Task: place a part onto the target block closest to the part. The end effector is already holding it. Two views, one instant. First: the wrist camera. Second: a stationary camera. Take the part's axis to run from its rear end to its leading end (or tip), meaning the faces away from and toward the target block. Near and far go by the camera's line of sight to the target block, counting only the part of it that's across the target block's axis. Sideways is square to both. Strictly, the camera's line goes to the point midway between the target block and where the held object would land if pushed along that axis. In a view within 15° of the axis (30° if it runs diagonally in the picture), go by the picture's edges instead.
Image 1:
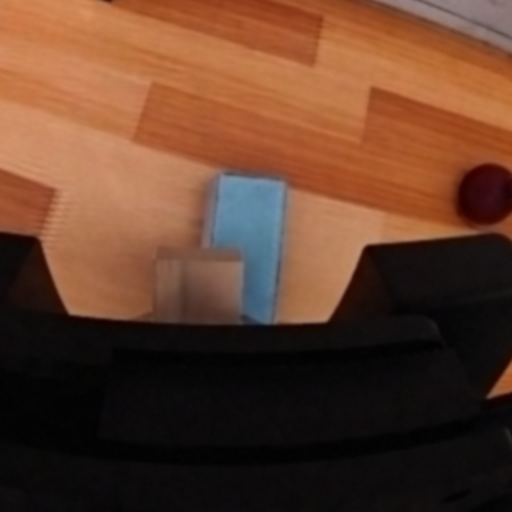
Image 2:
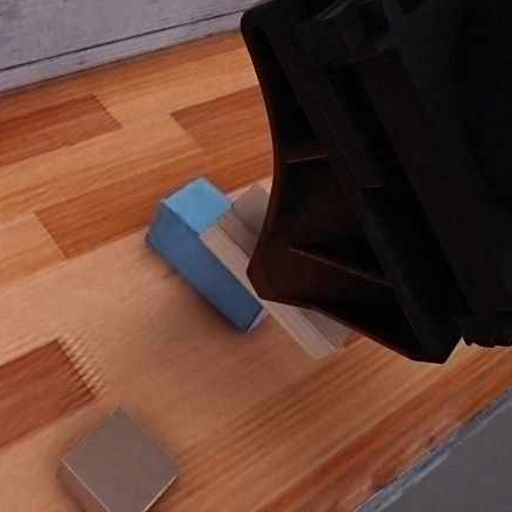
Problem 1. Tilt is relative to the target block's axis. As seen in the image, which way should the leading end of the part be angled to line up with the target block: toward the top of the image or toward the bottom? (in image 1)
bottom
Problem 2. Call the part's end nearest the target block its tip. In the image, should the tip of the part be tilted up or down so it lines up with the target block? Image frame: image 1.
down
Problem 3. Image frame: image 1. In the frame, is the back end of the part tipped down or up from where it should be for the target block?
down
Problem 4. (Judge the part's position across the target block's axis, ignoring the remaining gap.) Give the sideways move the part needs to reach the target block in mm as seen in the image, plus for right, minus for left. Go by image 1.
+21.0 mm
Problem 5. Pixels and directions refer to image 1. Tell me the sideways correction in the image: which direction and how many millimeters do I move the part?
Right, 21.0 mm
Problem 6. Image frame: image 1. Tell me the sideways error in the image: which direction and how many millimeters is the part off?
Left, 21.0 mm
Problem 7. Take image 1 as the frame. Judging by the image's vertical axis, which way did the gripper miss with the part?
Down
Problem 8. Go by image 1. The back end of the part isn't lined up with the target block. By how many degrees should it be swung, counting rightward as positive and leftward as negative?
+8°
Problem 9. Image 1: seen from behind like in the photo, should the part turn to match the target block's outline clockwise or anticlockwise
clockwise
